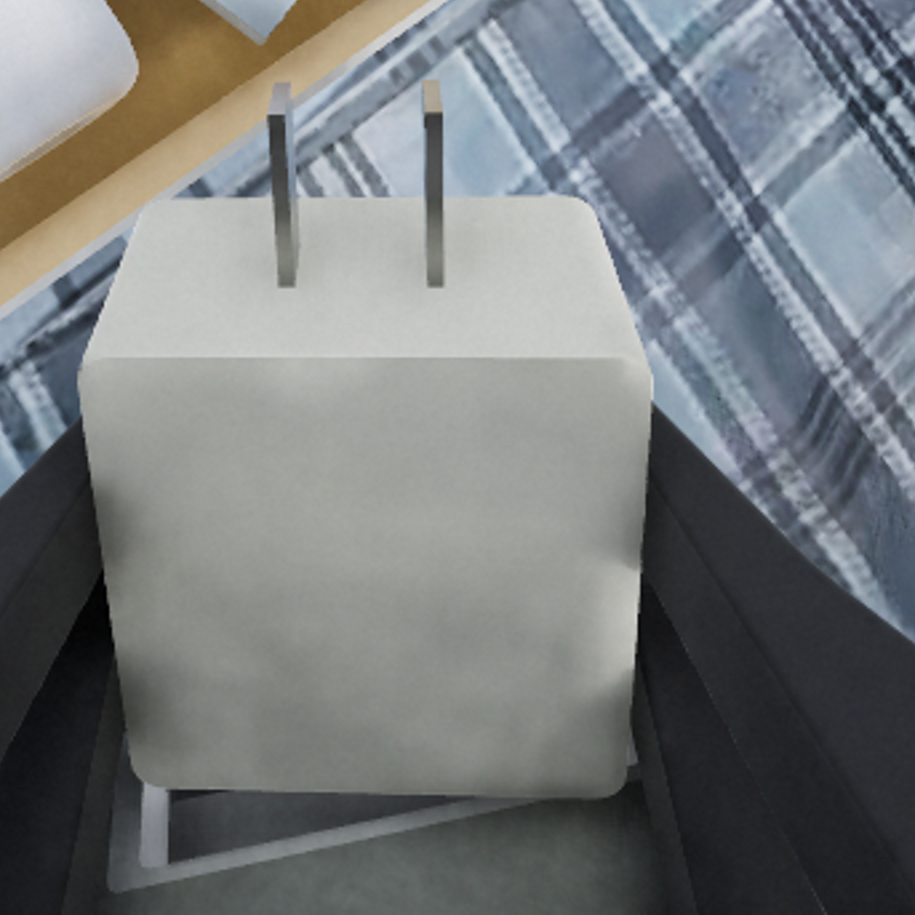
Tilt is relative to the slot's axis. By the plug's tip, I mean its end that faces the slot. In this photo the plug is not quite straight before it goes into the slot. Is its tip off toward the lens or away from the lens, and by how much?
Away from the lens, 8°
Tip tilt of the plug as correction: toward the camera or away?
As correction, the tip should be tilted 8° toward the camera.
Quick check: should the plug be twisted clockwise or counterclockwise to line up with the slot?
counterclockwise
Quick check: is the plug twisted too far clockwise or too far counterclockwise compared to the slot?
clockwise
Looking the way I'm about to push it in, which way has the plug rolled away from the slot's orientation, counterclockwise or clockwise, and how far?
Clockwise, 11°.
